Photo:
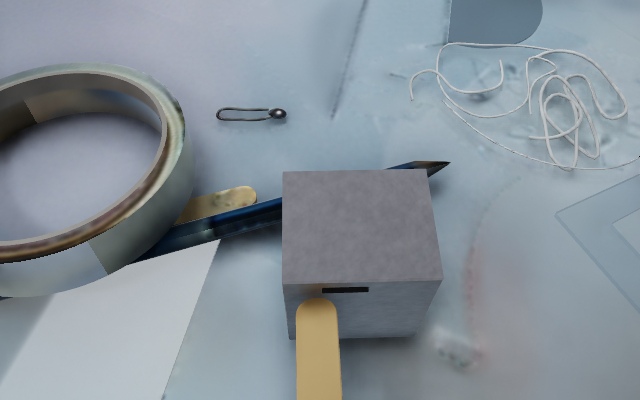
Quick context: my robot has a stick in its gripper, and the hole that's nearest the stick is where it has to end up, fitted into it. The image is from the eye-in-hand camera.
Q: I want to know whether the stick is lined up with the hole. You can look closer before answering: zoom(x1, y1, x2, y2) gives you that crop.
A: zoom(250, 220, 430, 400)
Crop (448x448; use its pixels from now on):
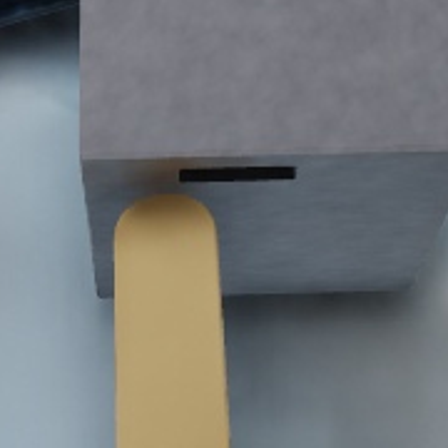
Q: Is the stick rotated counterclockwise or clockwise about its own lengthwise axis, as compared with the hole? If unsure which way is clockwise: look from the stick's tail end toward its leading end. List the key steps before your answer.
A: Across its leading end, its midline runs from (124, 201) to (203, 194)
Matched to the hole, that would run from (124, 199) to (203, 197)
So it's rolled about 7° counterclockwise
So: counterclockwise
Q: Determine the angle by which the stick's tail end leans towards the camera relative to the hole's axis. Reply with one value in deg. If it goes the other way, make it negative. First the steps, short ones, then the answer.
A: Leading end at (164, 198)
10 mm back along its center line: (167, 296)
If it were straight, that would be at (167, 301)
The difference has a component of 3.7 px closer to the camera
At about 3.43 px/mm, that's 3.7 / 3.43 = 1.1 mm
Its tail end leans asin(1.1 / 10) = 6° that way, so its leading end points farther from the camera
So: 6
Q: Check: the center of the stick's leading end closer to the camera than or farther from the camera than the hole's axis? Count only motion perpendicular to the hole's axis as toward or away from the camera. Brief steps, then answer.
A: Leading end at (164, 198), hole at (237, 174)
Gap along the axis ≈ 0.9 mm
Pushed straight in, it lands at (164, 189)
Its miss has a component of 11.7 px farther from the camera
Scale that way ≈ 4.05 px/mm
Offset = 11.7 / 4.05 = 2.9 mm
So: farther
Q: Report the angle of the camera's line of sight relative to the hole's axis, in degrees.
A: 67
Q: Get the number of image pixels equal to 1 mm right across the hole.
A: 10.6
